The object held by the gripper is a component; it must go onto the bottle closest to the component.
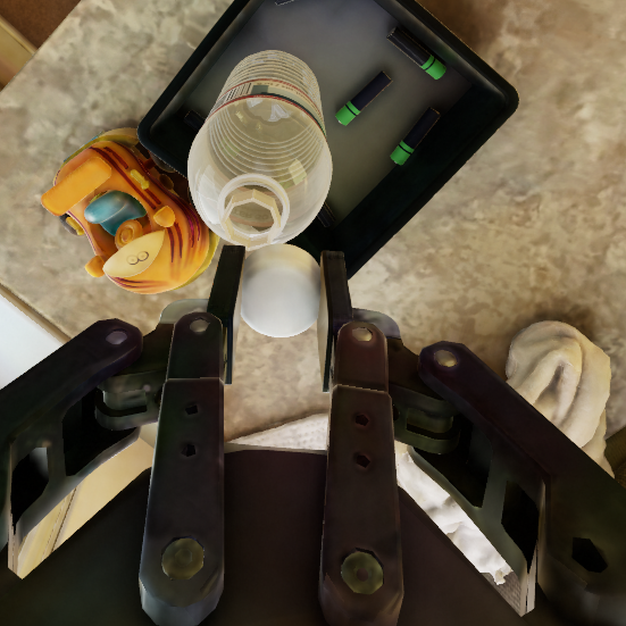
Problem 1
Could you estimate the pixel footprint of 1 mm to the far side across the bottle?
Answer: 2.5
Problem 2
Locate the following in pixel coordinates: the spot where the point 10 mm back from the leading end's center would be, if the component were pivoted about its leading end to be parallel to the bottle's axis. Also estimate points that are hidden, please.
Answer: x=279, y=300
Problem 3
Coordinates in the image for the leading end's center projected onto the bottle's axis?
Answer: x=243, y=271
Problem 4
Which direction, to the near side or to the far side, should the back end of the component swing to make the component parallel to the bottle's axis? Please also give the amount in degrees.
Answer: 2° to the far side
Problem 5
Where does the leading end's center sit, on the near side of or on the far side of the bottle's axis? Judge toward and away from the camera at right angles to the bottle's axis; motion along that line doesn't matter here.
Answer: Far side
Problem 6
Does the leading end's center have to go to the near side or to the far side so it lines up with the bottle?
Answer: Near side
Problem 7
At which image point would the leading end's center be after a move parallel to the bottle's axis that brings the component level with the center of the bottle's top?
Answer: x=282, y=234
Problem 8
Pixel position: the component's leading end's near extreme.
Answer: x=284, y=243
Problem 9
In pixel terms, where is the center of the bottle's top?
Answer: x=250, y=224
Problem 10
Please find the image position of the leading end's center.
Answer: x=280, y=281
